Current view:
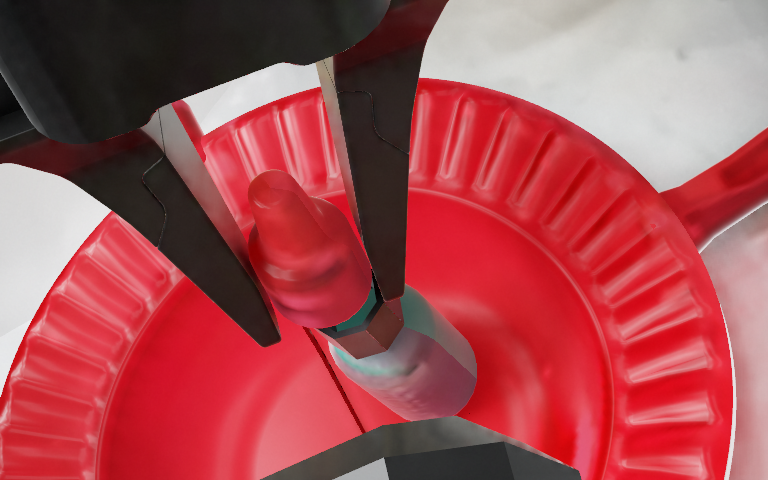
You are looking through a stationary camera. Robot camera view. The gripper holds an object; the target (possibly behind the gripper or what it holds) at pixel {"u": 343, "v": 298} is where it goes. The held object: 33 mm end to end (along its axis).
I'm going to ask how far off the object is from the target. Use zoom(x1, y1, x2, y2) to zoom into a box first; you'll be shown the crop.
zoom(180, 160, 440, 420)
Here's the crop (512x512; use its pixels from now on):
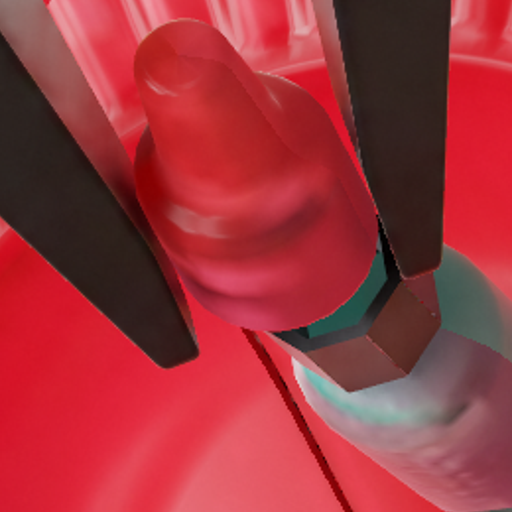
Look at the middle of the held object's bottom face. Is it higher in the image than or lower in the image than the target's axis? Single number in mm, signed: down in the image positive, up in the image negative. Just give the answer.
-1.7
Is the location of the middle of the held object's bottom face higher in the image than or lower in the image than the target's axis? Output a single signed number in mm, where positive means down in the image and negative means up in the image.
-1.7
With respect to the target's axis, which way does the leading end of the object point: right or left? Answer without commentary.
Left
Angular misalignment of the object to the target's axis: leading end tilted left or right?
Left
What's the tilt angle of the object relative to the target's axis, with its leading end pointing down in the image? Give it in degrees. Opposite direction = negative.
10
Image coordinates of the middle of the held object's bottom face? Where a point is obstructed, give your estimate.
(278, 242)
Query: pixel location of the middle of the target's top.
(321, 273)
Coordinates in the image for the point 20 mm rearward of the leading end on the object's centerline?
(228, 133)
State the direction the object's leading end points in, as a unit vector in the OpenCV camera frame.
[0.20, 0.54, 0.82]
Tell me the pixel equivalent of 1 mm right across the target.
9.4
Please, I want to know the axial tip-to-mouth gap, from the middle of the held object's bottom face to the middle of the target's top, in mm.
5.2
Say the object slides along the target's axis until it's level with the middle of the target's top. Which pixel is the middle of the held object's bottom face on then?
(297, 260)
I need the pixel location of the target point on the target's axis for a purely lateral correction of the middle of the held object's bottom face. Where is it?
(303, 255)
